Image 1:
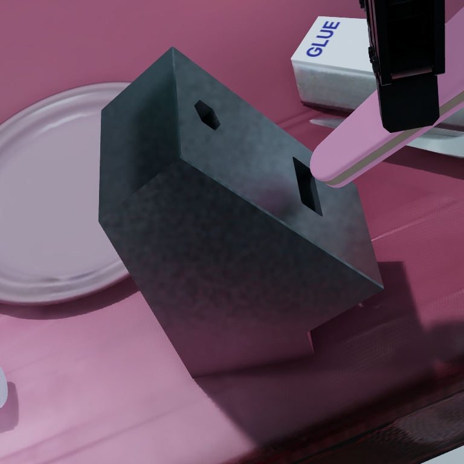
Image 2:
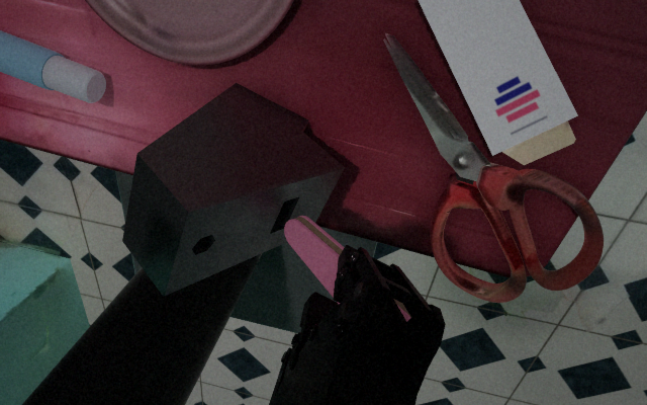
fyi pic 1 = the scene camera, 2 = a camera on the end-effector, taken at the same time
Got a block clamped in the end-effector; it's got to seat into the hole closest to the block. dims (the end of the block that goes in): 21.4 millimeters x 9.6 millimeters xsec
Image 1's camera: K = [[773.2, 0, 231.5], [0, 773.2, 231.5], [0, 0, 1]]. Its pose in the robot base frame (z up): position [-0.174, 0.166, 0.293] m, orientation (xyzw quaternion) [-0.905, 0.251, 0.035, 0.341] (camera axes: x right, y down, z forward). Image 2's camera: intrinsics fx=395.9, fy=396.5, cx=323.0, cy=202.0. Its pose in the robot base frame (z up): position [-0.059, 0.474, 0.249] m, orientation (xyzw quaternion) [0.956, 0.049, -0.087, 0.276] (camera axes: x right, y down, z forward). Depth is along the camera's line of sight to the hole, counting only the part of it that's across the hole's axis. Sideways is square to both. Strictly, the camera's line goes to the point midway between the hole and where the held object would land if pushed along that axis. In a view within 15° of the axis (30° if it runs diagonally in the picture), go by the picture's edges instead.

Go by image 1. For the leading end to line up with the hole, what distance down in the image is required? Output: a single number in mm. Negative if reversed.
1
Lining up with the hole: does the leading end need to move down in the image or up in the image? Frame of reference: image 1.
Down
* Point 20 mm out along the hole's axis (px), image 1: [349, 157]
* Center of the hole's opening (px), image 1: [307, 186]
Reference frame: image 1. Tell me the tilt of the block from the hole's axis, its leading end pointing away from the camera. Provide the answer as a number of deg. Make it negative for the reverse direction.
1
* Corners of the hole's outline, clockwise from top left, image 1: [292, 155], [312, 170], [323, 217], [301, 202]
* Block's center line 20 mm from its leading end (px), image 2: [314, 246]
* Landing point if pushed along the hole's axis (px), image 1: [305, 184]
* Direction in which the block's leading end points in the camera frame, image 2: [-0.65, -0.62, 0.43]
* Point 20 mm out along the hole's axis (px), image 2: [308, 239]
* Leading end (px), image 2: [290, 222]
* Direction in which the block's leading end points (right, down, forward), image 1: [-0.67, 0.54, 0.51]
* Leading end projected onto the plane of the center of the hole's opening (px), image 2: [283, 215]
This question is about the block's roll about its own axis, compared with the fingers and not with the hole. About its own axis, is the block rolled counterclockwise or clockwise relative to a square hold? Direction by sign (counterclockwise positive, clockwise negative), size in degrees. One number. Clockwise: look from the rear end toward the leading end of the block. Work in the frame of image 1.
17
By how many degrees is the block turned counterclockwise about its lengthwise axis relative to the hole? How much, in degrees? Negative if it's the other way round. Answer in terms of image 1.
5
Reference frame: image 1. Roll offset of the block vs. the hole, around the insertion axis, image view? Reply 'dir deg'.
ccw 5
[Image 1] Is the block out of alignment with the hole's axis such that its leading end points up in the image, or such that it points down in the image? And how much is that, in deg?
4° down
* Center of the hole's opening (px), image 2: [284, 215]
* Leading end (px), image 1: [317, 175]
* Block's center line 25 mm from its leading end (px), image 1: [369, 135]
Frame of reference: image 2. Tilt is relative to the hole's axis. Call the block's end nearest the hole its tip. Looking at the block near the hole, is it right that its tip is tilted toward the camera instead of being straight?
No
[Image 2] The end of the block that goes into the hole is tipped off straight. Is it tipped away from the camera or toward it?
away
